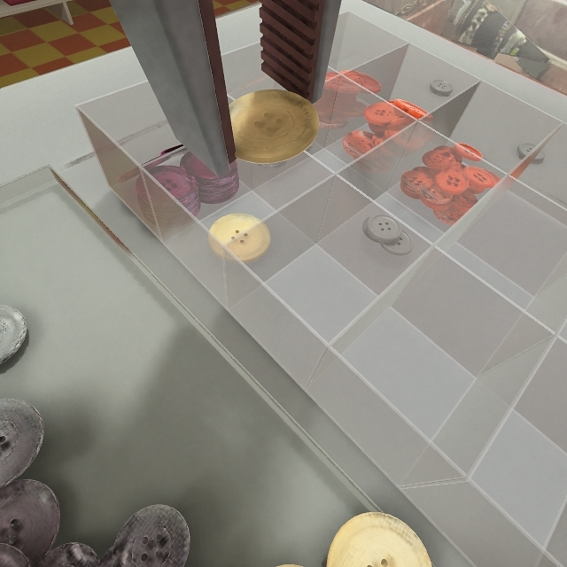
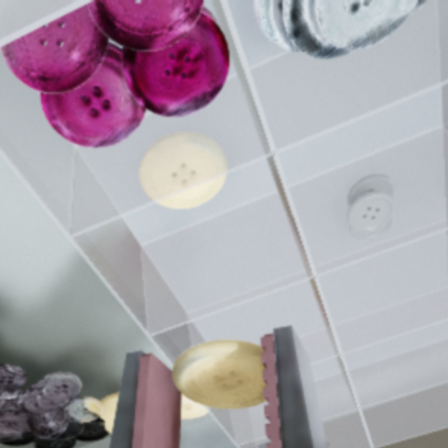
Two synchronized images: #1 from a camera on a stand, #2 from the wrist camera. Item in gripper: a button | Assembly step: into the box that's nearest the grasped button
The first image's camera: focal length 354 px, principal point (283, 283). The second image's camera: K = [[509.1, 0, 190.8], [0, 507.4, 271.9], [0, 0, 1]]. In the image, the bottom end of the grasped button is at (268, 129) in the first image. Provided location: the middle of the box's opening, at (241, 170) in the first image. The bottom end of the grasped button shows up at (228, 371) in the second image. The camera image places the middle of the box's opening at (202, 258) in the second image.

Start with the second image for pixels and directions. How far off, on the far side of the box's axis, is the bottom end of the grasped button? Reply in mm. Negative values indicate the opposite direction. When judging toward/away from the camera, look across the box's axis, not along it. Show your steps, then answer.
The second image: leading end at (228, 371), box at (202, 258)
The first image: leading end at (268, 129), box at (241, 170)
Let g be the gap along the axis, d the offset away from the second image's camera, and s the offset to the right in the second image
s ≈ 0.6 mm
In the second image it looks 31.0 mm out along the axis: 0.69 g + 0.72 d = 31.0
In the first image it looks 11.8 mm out along the axis: 0.76 g - 0.57 d + 0.3 s = 11.8
Solving: g = 27.7 mm, d = 16.5 mm
So: 16.5
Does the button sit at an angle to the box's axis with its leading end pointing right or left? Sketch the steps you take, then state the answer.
Leading end at (228, 371)
10 mm back along its center line: (228, 404)
If it were straight, that would be at (235, 404)
The difference has a component of 6.9 px left
At about 3.95 px/mm, that's 6.9 / 3.95 = 1.7 mm
Its tail end leans asin(1.7 / 10) = 10° that way, so its leading end points right
So: Right
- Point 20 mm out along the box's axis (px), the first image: (240, 122)
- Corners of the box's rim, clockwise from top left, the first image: (142, 166), (254, 115), (333, 173), (223, 244)
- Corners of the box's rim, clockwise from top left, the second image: (71, 237), (273, 154), (313, 275), (149, 334)
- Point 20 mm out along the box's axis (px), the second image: (213, 311)
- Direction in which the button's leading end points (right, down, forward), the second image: [0.05, -0.71, 0.70]
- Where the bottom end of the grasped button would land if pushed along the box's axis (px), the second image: (212, 295)
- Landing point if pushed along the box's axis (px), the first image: (264, 197)
